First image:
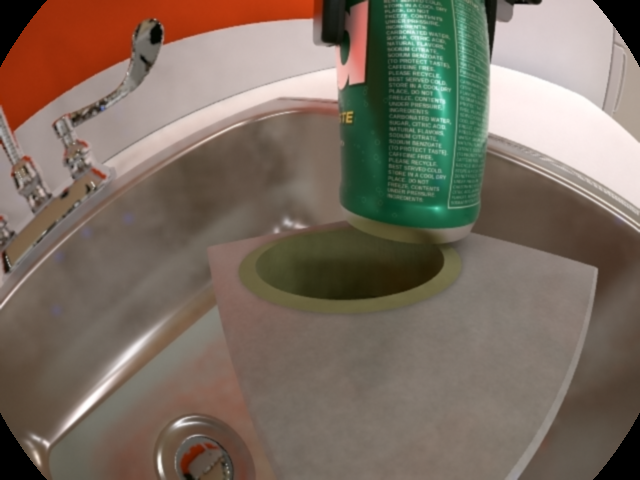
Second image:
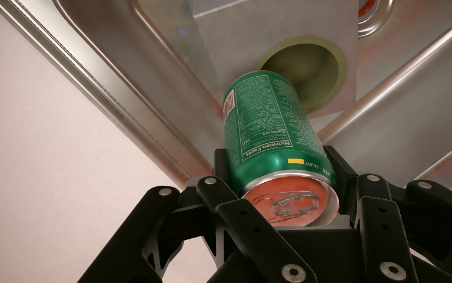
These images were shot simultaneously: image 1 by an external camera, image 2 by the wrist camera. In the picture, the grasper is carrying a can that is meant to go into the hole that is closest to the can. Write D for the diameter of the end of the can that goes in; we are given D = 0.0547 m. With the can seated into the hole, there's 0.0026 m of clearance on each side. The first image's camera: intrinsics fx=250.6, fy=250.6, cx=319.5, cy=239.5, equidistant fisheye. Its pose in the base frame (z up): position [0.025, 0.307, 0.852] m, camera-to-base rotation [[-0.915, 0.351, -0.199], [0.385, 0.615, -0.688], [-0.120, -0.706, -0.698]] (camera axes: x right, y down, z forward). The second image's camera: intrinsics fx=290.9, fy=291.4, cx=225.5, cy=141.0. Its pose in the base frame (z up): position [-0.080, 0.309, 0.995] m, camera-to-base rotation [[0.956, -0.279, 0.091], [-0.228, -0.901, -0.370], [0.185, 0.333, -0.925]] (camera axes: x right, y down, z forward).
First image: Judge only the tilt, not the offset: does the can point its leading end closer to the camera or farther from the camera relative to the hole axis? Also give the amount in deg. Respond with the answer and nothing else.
8.2 degrees farther
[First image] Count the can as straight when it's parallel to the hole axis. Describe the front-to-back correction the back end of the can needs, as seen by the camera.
Leaning away from the camera
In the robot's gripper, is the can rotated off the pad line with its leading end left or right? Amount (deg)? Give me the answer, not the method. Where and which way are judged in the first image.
0.5 degrees right
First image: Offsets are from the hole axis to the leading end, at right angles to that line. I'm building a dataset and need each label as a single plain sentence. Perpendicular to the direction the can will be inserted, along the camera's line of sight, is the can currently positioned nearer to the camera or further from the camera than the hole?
It is positioned further from the camera.
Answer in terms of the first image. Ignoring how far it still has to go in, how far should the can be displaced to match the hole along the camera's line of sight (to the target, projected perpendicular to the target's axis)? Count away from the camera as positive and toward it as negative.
-22.5 mm
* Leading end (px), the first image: (407,216)
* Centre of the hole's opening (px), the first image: (349,252)
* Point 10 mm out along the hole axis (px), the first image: (348,222)
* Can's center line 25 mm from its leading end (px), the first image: (412,152)
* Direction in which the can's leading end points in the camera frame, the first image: [0.02, 0.90, 0.43]
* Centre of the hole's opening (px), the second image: (296,81)
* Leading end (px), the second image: (258,101)
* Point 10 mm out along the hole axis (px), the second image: (299,89)
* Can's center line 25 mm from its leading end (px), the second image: (263,120)
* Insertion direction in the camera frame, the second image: [-0.05, -0.73, 0.68]
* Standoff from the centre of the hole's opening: 7.2 mm
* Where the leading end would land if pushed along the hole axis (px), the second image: (257,95)
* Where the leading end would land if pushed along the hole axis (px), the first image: (407,233)
